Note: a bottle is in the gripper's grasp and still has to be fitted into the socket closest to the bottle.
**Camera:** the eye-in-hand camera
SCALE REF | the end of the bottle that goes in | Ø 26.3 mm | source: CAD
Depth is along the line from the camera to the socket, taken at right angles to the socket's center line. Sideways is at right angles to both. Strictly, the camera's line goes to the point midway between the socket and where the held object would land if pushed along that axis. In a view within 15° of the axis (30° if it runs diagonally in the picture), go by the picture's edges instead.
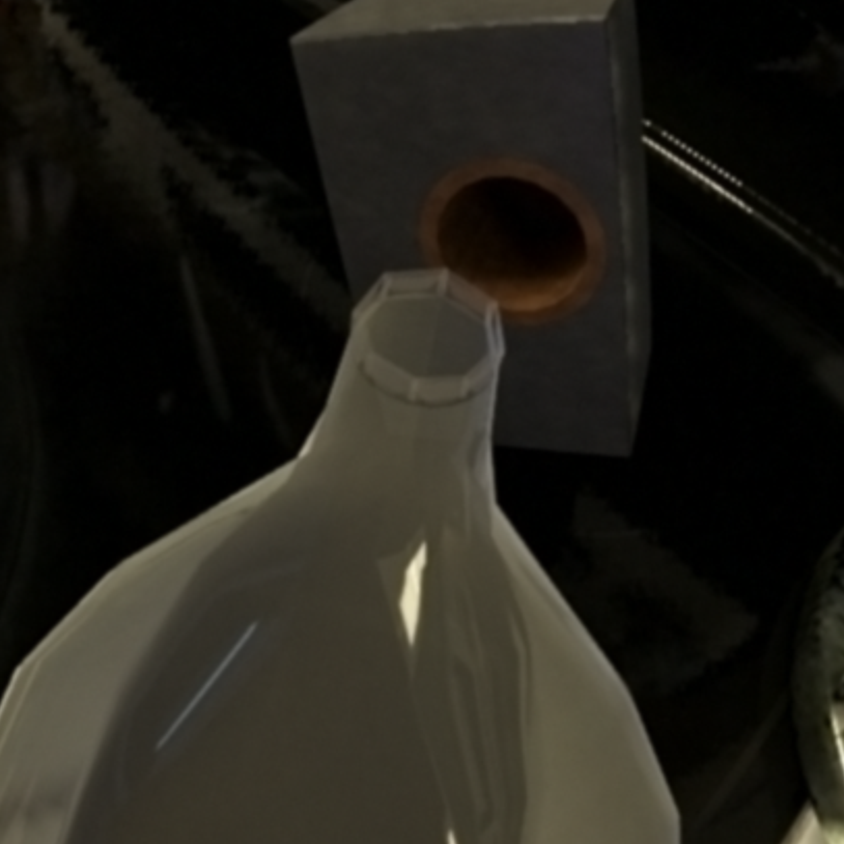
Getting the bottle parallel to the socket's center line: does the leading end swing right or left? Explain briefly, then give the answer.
Leading end at (429,329)
50 mm back along its center line: (373,584)
If it were straight, that would be at (300,563)
The difference has a component of 74.5 px right
At about 8.18 px/mm, that's 74.5 / 8.18 = 9.1 mm
Its tail end leans asin(9.1 / 50) = 10° that way, so its leading end points left
Answer: right
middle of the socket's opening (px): (510,246)
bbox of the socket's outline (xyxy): [436, 176, 587, 310]
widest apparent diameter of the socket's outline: 154 px
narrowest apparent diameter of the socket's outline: 128 px
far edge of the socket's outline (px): (481,300)
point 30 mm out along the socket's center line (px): (467,335)
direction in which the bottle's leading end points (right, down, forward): [0.12, -0.60, 0.79]
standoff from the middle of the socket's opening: 33.6 mm
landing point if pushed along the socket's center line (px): (483,230)
